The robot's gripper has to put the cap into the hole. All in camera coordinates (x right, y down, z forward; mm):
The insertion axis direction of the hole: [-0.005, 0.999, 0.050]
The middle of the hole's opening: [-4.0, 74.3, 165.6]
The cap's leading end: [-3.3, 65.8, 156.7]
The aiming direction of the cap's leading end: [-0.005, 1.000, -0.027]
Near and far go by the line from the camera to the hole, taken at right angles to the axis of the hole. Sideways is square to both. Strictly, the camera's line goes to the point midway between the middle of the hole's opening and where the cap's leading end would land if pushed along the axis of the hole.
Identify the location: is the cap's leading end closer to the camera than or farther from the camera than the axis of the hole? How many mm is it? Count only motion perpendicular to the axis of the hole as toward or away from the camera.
8.5 mm closer

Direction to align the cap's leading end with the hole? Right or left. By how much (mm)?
0.4 mm left

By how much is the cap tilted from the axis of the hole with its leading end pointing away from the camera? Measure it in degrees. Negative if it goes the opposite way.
-4
